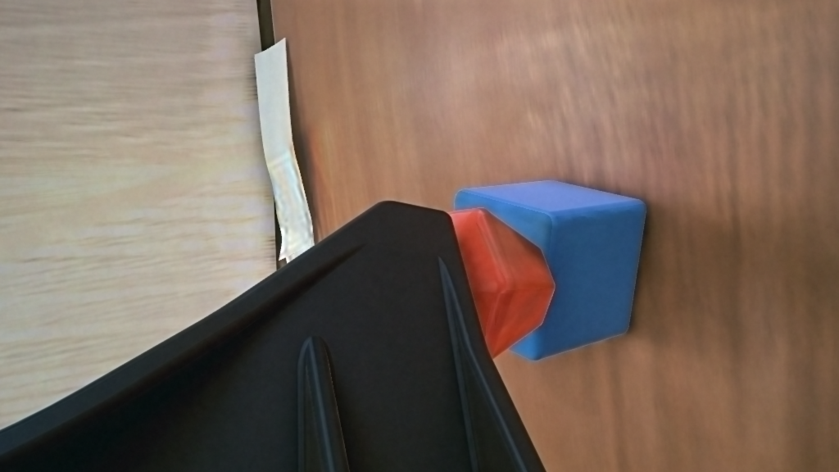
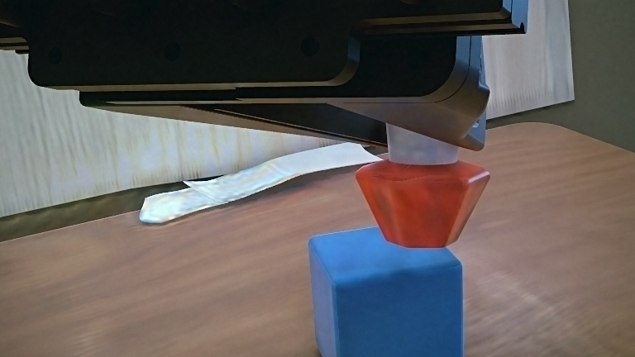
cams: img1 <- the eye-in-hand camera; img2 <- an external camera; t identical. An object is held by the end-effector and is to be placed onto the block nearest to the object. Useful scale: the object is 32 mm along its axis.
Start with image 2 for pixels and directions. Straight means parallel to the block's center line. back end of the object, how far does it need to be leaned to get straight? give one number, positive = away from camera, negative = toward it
-12°
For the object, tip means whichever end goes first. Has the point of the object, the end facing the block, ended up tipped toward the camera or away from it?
Toward the camera
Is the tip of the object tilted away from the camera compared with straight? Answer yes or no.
no
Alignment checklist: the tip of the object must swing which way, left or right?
right
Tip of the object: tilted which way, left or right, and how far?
3° to the left
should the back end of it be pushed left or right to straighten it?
left
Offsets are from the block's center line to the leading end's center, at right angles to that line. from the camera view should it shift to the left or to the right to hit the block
to the left
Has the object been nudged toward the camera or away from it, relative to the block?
Toward it
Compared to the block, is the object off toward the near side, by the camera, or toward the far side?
Toward the near side, 16 mm.
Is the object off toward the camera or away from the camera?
toward the camera
